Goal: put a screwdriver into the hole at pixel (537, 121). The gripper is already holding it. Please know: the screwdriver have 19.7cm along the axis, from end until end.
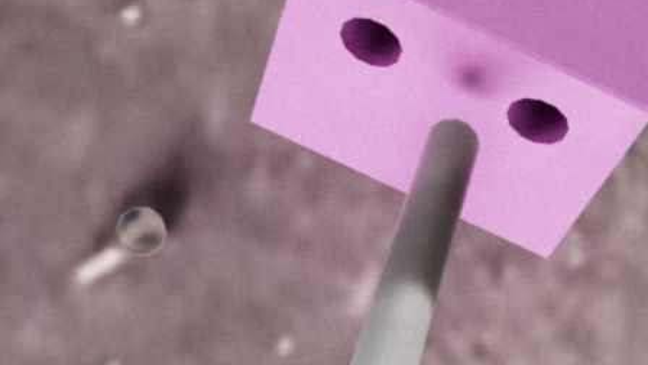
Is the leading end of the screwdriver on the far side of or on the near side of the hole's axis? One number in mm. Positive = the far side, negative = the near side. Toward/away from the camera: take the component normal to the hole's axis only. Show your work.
Leading end at (456, 132), hole at (537, 121)
Gap along the axis ≈ 6.3 mm
Pushed straight in, it lands at (475, 85)
Its miss has a component of 9.9 px to the near side
Scale that way ≈ 6.21 px/mm
Offset = 9.9 / 6.21 = 1.6 mm
Final answer: -1.6
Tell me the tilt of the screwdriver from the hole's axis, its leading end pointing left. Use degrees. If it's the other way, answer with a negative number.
4
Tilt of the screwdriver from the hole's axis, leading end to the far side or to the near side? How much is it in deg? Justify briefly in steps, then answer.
If it were straight, the screwdriver would be seen about 53° from end-on
It's seen about 42° from end-on
Its back end leans 53 - 42 = 11° to the near side, so its leading end points to the far side
Final answer: 11° to the far side
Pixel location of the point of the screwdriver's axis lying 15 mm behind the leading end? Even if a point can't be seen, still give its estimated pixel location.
(423, 238)
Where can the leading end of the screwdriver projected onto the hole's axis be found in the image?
(519, 168)
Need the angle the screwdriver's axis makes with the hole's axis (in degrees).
12
